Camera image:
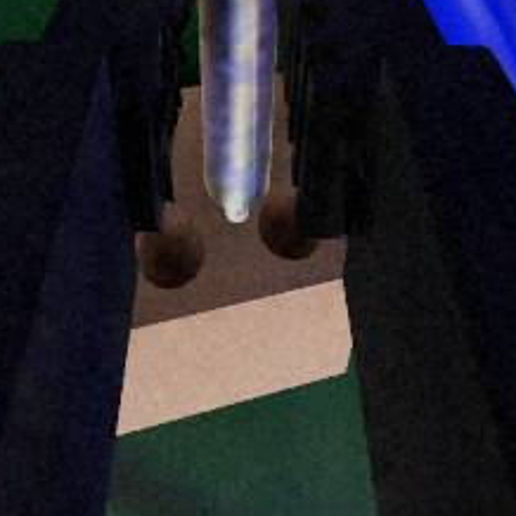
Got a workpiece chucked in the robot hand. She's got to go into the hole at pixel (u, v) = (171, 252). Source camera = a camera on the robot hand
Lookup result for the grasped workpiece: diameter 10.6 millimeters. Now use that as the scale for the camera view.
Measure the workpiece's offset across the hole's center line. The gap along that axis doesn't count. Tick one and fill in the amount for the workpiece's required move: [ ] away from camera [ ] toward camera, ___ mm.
Away from camera, 2.3 mm

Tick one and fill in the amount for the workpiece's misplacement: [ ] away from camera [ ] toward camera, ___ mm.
Toward camera, 2.3 mm

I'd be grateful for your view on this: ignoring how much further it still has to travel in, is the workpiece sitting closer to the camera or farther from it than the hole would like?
closer

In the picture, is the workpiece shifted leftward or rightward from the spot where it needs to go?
It's shifted rightward.
